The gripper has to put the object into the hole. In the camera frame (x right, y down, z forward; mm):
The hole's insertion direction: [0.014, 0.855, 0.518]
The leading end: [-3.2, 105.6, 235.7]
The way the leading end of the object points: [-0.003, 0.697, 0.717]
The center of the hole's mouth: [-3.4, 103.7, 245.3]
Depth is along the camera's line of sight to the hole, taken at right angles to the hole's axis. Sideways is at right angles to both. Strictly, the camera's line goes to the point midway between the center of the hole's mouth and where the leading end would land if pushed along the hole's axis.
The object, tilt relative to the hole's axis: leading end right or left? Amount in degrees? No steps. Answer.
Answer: 0°

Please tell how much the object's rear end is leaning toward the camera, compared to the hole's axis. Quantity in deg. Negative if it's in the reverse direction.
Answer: 15

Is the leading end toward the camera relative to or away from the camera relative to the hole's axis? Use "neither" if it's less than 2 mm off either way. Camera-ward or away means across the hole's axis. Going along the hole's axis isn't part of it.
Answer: toward
